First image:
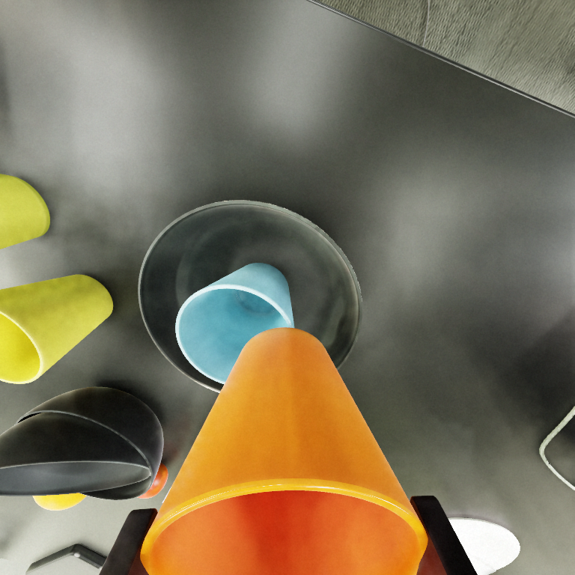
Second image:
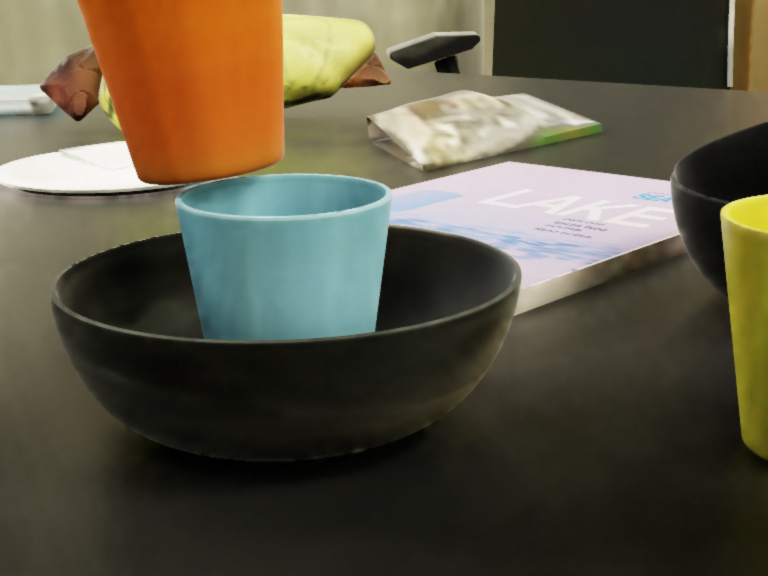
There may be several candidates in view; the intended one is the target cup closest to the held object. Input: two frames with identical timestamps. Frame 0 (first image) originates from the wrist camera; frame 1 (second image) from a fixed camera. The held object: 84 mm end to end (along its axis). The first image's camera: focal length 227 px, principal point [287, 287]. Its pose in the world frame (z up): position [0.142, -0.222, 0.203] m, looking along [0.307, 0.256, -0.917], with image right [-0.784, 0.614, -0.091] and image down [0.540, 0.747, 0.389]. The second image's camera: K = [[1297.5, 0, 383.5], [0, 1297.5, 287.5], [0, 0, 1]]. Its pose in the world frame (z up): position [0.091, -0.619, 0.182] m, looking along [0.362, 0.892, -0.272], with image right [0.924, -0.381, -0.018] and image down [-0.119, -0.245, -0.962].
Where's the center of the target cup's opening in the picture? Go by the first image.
[234, 341]
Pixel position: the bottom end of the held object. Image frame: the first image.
[283, 364]
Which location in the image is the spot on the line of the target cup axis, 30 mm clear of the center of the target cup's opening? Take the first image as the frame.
[217, 377]
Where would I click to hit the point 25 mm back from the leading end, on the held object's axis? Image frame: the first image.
[284, 397]
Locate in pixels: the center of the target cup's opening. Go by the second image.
[284, 193]
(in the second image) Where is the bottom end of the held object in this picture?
[212, 169]
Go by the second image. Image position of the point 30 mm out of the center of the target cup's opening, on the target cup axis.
[281, 110]
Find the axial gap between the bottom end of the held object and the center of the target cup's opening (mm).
5.9
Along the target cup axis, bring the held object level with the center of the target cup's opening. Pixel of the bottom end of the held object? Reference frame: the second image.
[213, 184]
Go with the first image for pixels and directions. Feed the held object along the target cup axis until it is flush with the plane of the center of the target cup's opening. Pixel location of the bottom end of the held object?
[284, 357]
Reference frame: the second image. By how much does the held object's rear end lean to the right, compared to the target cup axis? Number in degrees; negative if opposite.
-7
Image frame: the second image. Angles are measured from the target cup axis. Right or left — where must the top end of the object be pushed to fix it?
It must be pushed to the right.
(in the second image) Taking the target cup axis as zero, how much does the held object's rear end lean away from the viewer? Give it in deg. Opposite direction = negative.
1
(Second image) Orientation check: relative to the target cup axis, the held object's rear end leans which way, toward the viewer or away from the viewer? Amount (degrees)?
1 deg away
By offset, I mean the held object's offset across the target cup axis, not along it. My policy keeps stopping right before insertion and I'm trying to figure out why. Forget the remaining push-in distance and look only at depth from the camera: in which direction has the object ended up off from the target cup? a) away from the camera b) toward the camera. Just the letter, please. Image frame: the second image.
a
